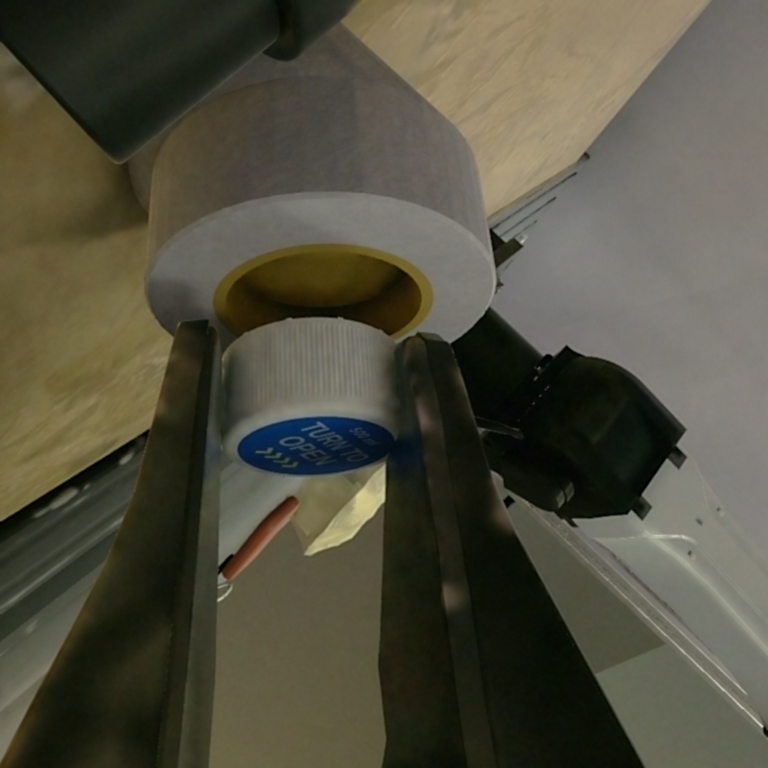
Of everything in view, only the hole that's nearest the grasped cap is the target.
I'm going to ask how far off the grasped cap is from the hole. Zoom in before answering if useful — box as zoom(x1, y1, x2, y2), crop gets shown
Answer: zoom(190, 170, 530, 510)
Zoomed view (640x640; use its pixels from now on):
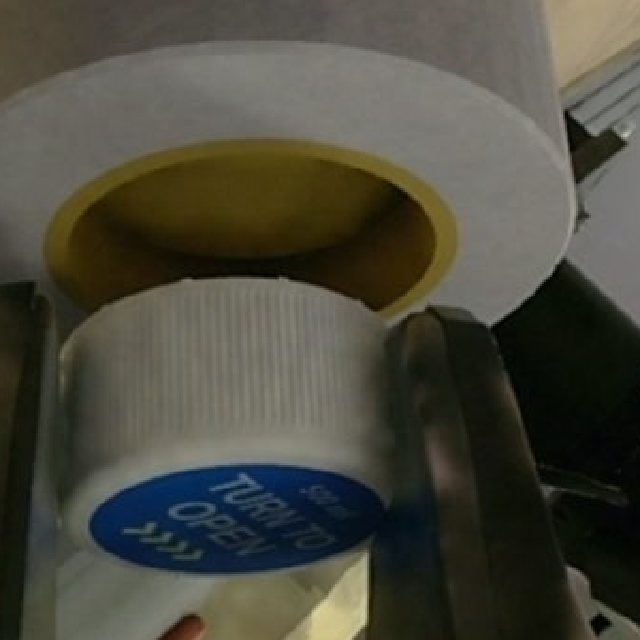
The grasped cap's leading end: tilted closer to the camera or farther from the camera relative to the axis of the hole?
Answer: Farther
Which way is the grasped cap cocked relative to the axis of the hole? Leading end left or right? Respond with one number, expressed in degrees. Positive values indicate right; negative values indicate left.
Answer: 0
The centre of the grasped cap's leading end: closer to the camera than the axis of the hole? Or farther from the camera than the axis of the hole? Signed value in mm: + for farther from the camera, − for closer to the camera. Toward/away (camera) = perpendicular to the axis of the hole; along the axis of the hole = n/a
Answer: 8.5
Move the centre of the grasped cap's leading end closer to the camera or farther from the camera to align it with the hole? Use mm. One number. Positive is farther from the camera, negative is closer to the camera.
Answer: -8.5
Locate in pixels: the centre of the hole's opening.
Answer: (254,259)
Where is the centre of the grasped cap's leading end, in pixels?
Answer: (231,365)
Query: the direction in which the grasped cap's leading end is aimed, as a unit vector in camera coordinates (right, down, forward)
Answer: [-0.09, -0.89, 0.45]
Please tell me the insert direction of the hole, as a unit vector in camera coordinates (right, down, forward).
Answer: [-0.08, -0.92, 0.39]
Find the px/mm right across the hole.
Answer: 11.7
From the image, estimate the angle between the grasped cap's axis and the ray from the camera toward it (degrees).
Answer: 61°
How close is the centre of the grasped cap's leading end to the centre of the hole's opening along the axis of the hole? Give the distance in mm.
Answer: 6.0 mm
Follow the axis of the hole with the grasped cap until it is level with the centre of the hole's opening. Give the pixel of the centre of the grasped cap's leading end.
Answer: (229,306)
